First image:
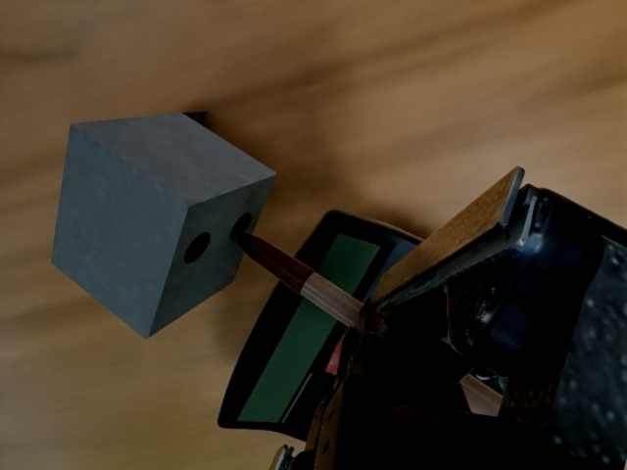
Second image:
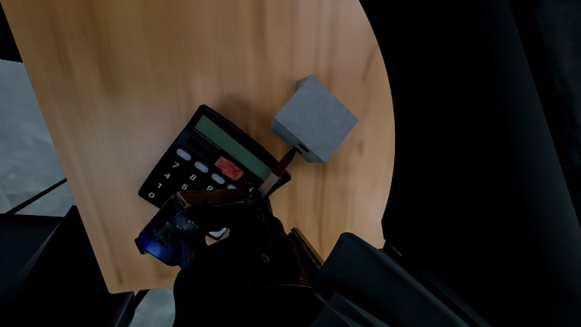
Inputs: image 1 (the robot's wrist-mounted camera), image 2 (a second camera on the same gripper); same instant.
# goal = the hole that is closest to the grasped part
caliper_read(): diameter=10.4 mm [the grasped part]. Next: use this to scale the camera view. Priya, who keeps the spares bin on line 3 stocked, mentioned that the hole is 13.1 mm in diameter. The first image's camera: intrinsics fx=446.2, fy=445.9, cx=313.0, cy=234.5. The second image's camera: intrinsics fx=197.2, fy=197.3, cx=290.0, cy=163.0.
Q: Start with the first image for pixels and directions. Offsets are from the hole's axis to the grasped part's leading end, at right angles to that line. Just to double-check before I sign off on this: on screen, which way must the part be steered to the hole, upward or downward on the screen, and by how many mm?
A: Upward, 3.6 mm
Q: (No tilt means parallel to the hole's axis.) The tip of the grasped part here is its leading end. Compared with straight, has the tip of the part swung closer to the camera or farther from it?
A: farther
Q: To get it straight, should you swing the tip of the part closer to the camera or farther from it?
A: closer
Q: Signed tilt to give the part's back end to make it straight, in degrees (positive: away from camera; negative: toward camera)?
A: +3°
